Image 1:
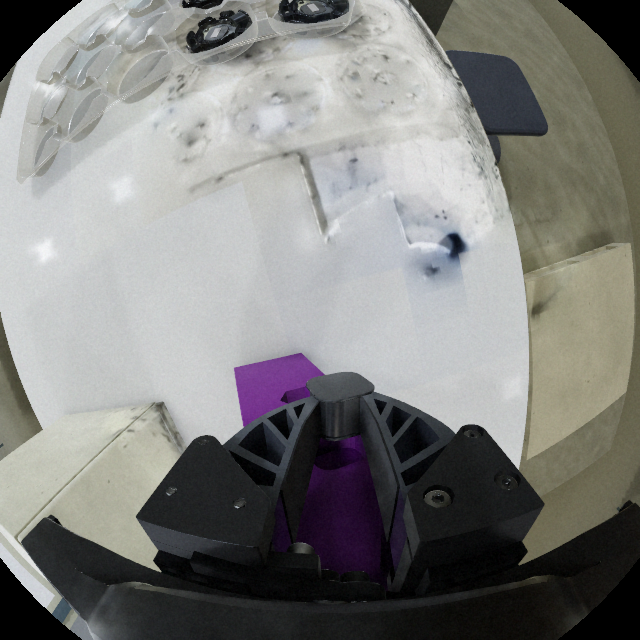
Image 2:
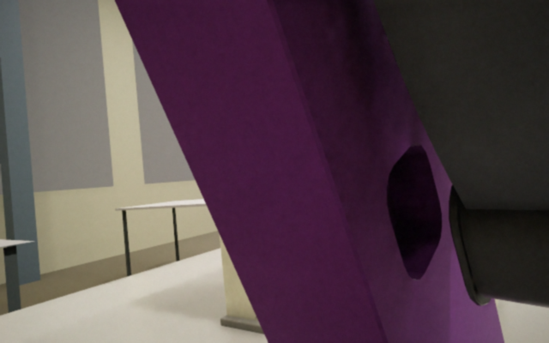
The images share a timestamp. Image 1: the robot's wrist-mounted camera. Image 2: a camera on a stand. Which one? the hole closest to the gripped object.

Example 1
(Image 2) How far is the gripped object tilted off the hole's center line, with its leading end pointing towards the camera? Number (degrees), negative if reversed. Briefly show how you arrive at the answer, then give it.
If it were straight, the gripped object would be seen about 76° from end-on
It's seen about 72° from end-on
Its tail end leans 76 - 72 = 4° closer to the camera, so its leading end points farther from the camera
Answer: -4
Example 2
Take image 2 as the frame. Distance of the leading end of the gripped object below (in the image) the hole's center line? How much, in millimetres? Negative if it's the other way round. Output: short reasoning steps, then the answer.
Leading end at [473, 223], hole at [418, 208]
Gap along the axis ≈ 12.2 mm
Pushed straight in, it lands at [414, 222]
Its miss has a component of 13.5 px down in the image
Scale that way ≈ 4.4 px/mm
Offset = 13.5 / 4.4 = 3.1 mm
Answer: 3.1
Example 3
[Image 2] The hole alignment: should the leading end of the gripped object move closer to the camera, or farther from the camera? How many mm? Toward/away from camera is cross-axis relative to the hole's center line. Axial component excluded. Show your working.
Image 2: leading end at [473, 223], hole at [418, 208]
Image 1: leading end at [340, 424], hole at [337, 448]
Let g be the gap along the axis, d the offset away from image 2's camera, and s the offset downward in image 2
s ≈ 3.1 mm
In image 2 it looks 10.4 mm out along the axis: 0.93 g + 0.36 d - 0.01 s = 10.4
In image 1 it looks 3.2 mm across the axis (right is positive): -0.98 d + 0.2 s = 3.2
Solving: g = 12.2 mm, d = -2.6 mm
Answer: Farther, 2.6 mm
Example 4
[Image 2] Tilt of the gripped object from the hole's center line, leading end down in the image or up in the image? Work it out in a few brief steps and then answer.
Leading end at [473, 223]
10 mm back along its center line: [532, 225]
If it were straight, that would be at [533, 223]
The difference has a component of 1.5 px down in the image
At about 5.5 px/mm, that's 1.5 / 5.5 = 0.3 mm
Its tail end leans asin(0.3 / 10) = 2° that way, so its leading end points up in the image
Answer: Up
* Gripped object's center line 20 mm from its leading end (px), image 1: [339, 386]
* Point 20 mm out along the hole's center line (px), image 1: [332, 414]
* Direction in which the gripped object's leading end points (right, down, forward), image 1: [0.06, 0.98, 0.19]
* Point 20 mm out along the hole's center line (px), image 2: [520, 207]
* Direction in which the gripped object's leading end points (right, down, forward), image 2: [-0.69, 0.06, 0.72]
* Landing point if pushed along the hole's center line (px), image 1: [343, 444]
